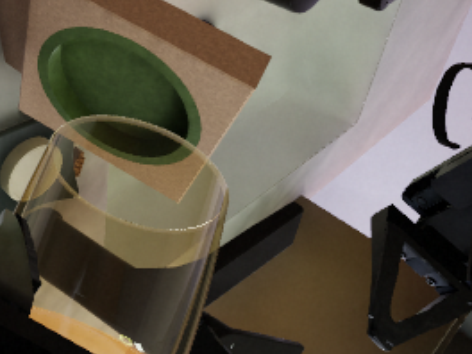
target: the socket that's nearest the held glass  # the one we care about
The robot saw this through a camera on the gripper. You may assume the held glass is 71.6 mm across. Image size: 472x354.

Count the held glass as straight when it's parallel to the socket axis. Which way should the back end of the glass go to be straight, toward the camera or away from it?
Away from the camera, by 3°.

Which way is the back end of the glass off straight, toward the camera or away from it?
Toward the camera, by 3°.

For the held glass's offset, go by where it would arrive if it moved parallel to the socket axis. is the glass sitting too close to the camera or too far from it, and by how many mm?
too close to the camera, 20.2 mm

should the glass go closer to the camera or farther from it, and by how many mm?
farther from the camera, 20.2 mm

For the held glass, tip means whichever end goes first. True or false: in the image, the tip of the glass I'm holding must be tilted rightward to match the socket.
True

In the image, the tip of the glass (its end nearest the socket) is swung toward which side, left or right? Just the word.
left

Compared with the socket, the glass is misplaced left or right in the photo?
Right
